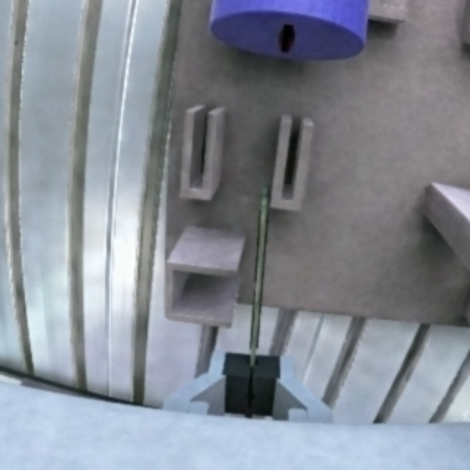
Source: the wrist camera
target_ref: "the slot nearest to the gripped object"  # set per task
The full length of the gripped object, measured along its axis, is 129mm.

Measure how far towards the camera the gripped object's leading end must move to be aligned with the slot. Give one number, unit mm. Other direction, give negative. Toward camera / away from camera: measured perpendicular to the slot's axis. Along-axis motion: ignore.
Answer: 1.8
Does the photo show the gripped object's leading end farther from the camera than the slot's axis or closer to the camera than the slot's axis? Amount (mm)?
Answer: Farther, 1.8 mm
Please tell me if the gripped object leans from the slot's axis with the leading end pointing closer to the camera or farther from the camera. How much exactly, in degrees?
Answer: Closer, 10 deg
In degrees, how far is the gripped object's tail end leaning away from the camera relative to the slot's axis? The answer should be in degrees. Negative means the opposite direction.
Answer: 10
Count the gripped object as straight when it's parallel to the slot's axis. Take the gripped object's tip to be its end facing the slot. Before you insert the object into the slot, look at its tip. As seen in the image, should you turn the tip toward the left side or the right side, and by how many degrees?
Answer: The right side, 3 degrees
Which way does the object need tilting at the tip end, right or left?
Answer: Right
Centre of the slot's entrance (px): (286, 39)
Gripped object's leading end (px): (264, 198)
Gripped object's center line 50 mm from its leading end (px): (255, 326)
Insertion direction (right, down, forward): [0.13, -0.97, -0.19]
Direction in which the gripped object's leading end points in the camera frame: [0.06, -0.93, -0.36]
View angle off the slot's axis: 73 deg
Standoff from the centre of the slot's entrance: 55.0 mm
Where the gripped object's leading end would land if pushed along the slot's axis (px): (285, 41)
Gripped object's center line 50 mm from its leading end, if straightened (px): (246, 335)
